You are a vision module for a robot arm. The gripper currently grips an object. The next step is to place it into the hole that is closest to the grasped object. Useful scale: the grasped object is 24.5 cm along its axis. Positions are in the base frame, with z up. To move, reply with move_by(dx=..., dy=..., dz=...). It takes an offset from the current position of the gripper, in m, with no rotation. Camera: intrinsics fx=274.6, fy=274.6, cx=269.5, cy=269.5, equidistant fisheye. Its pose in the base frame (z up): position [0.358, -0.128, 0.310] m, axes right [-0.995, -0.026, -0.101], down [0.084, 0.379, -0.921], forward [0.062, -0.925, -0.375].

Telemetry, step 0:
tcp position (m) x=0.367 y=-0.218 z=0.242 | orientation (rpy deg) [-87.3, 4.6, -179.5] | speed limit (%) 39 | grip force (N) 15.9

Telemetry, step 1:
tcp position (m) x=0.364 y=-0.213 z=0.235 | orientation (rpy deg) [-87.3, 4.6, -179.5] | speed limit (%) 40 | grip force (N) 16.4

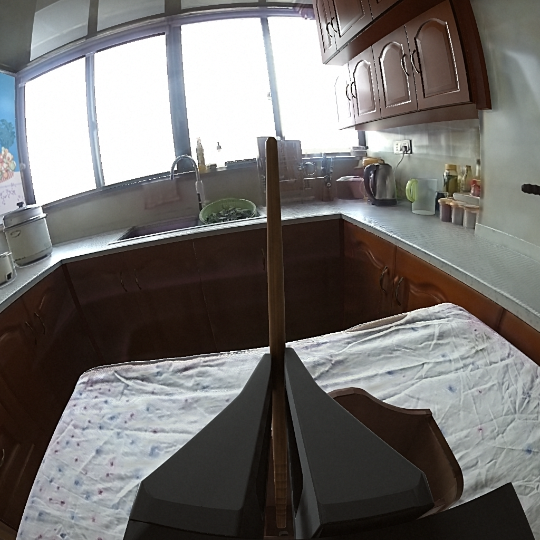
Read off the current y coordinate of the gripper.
-0.213
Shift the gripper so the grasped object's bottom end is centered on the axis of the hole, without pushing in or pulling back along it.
move_by(dx=0.000, dy=0.002, dz=0.000)
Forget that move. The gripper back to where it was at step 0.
move_by(dx=0.003, dy=-0.005, dz=0.007)
